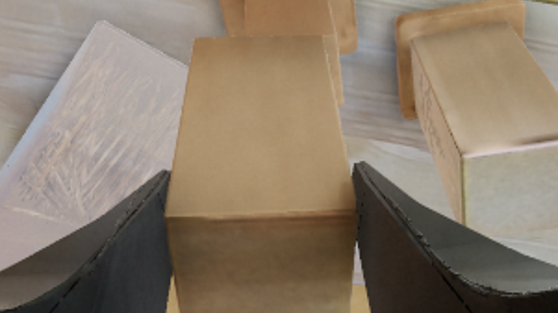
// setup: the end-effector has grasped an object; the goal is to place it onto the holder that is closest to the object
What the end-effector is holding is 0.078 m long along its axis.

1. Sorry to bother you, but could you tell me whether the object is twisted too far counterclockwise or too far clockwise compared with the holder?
Clockwise
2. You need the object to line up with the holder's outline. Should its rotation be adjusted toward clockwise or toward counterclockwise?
It should be adjusted toward counterclockwise.
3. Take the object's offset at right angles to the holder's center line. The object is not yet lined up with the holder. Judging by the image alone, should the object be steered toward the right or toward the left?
Toward the right
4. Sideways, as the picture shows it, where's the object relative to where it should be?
Too far left
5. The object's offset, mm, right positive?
-12 mm
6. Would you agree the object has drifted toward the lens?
No
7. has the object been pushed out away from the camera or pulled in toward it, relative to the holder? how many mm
pushed out away from the camera, 2 mm
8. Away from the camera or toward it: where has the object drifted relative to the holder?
Away from it
